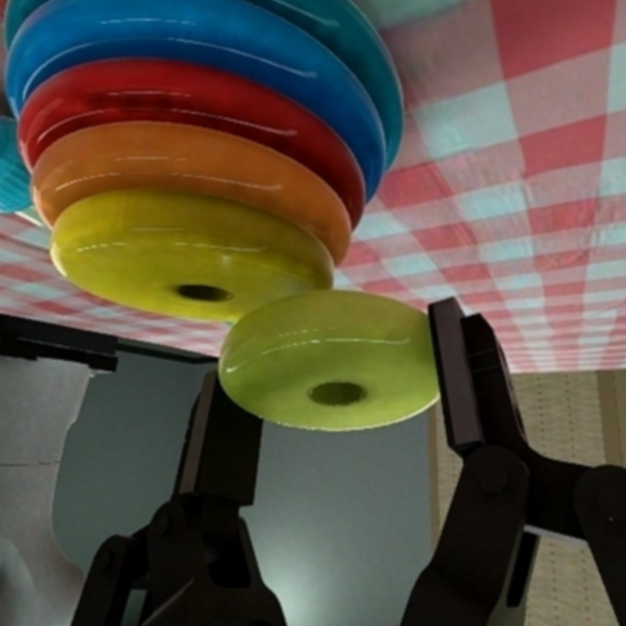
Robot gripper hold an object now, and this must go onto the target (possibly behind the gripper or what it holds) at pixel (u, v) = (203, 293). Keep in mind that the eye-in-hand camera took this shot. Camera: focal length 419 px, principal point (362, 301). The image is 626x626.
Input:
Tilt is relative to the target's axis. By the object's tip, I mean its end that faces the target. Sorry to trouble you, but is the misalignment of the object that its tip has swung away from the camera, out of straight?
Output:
Yes
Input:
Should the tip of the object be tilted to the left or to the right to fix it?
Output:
The tip should be tilted to the left.
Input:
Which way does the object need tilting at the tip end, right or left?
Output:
Left
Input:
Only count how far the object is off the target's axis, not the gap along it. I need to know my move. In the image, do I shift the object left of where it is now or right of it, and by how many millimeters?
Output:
Left of it, 40.5 mm
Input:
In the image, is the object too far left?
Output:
No
